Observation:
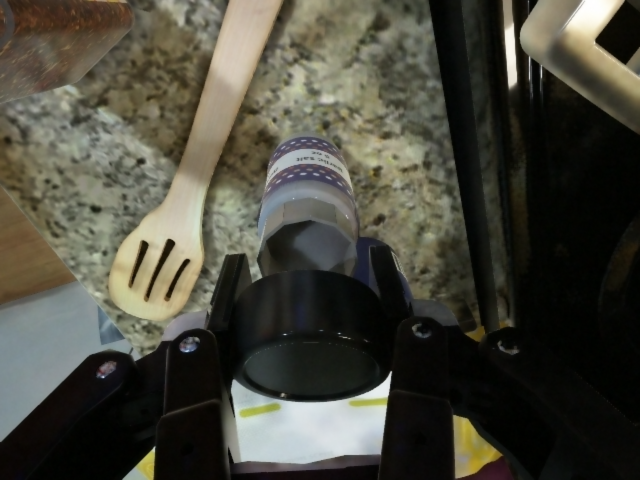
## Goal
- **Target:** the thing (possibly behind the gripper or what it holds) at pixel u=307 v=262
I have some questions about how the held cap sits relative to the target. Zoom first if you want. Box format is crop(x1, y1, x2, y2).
crop(180, 160, 500, 480)
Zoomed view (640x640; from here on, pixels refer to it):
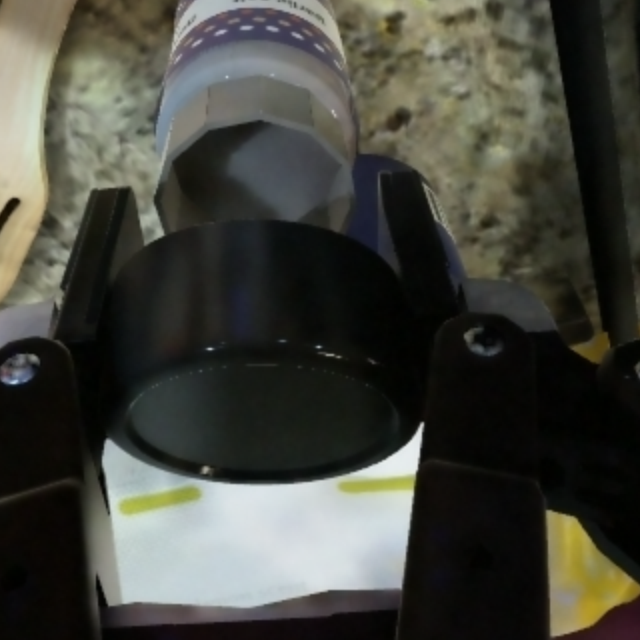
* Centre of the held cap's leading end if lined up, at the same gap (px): (256, 311)
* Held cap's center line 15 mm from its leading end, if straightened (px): (257, 371)
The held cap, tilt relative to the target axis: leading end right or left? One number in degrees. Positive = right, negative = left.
-1
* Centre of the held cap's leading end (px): (256, 300)
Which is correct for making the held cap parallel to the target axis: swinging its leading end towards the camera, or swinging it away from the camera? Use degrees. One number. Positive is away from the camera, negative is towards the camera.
17
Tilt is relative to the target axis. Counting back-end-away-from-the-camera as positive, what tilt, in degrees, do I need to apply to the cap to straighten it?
-17 degrees
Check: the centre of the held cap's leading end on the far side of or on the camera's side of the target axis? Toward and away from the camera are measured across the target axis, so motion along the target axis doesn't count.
Camera's side
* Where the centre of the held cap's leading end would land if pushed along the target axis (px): (255, 194)
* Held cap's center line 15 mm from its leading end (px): (259, 390)
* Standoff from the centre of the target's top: 3.07 cm
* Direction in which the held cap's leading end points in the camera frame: [-0.05, -0.73, 0.68]
